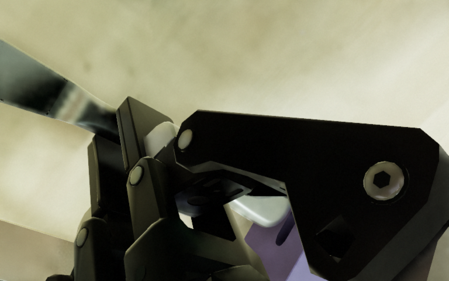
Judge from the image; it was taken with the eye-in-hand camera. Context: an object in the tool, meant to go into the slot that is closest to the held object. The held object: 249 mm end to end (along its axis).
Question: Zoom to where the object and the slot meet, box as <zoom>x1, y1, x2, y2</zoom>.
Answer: <zoom>250, 150, 350, 250</zoom>
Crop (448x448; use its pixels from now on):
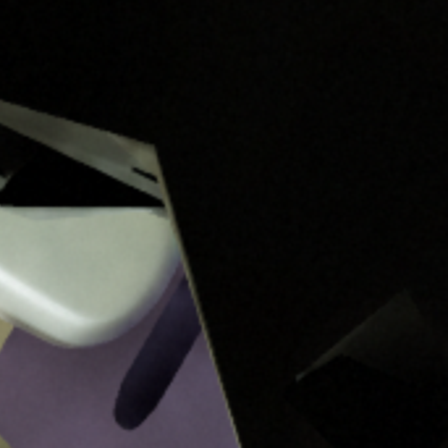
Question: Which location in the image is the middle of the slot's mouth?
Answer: (172, 337)
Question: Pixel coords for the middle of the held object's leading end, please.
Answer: (162, 277)
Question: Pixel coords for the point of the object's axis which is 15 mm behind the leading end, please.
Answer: (84, 238)
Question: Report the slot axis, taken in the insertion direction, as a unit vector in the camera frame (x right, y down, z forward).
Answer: [0.71, 0.43, 0.55]
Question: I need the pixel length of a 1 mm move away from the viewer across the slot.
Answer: 6.2
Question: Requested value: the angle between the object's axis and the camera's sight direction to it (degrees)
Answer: 41
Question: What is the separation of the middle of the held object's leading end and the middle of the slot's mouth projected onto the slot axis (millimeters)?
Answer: 10.5
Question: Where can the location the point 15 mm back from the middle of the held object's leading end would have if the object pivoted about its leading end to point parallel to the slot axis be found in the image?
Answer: (81, 235)
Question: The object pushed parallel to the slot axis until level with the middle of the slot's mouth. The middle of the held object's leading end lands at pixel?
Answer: (215, 304)
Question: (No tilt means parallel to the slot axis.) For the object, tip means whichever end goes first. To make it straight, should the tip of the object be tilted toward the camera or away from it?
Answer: The tip should be tilted 2° toward the camera.
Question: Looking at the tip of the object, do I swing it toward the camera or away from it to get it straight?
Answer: Toward
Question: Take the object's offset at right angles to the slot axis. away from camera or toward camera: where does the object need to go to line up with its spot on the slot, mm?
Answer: away from camera, 4.1 mm
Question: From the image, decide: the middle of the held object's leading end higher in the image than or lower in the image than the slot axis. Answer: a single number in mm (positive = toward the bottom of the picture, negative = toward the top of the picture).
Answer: -6.0
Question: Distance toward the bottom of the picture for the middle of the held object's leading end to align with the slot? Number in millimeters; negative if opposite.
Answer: 6.0
